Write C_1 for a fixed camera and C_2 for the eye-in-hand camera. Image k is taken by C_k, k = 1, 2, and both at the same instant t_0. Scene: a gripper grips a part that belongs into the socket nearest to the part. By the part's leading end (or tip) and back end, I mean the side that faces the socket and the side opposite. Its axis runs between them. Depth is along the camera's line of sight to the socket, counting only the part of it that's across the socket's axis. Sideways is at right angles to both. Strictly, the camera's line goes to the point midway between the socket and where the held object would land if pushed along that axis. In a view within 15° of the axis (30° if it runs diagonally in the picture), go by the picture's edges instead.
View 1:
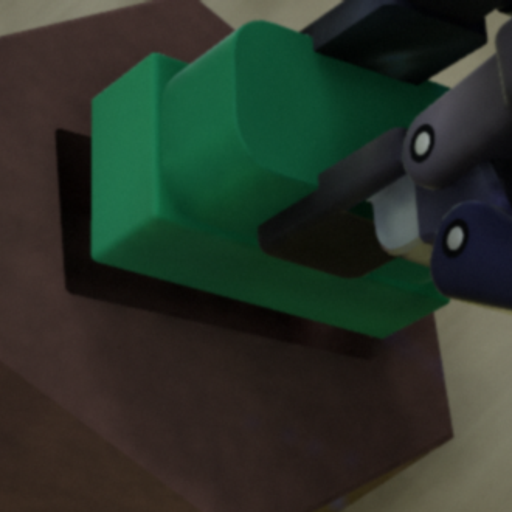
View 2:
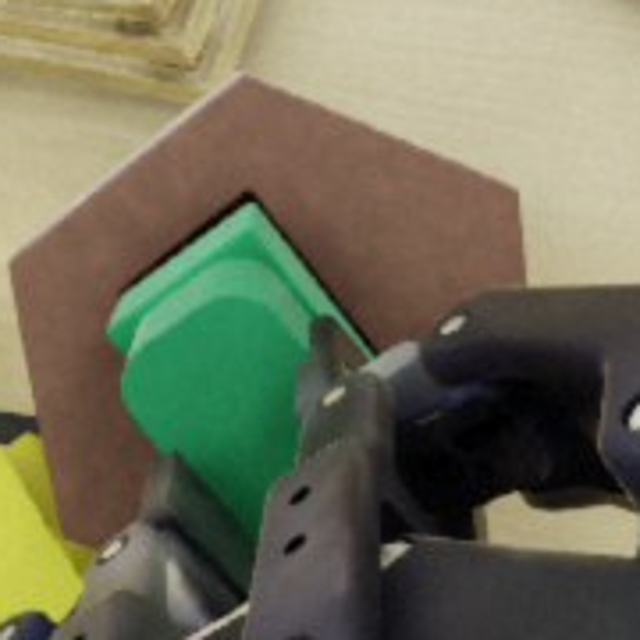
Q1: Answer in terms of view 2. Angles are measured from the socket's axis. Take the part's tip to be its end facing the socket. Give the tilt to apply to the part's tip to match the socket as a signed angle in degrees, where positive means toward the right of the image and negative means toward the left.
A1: -4.8°
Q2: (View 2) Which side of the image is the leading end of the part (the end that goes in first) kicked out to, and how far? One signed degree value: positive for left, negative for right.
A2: -4.8°
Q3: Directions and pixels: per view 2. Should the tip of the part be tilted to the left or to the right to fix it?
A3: The tip should be tilted to the left.
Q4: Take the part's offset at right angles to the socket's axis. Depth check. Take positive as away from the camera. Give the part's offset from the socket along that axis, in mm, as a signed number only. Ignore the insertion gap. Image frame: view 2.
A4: -0.7
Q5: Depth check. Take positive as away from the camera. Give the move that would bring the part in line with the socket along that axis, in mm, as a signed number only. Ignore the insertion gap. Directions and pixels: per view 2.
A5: +0.7
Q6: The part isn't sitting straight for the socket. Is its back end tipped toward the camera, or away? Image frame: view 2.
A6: Away
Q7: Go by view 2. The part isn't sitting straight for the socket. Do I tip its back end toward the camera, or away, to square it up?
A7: Toward
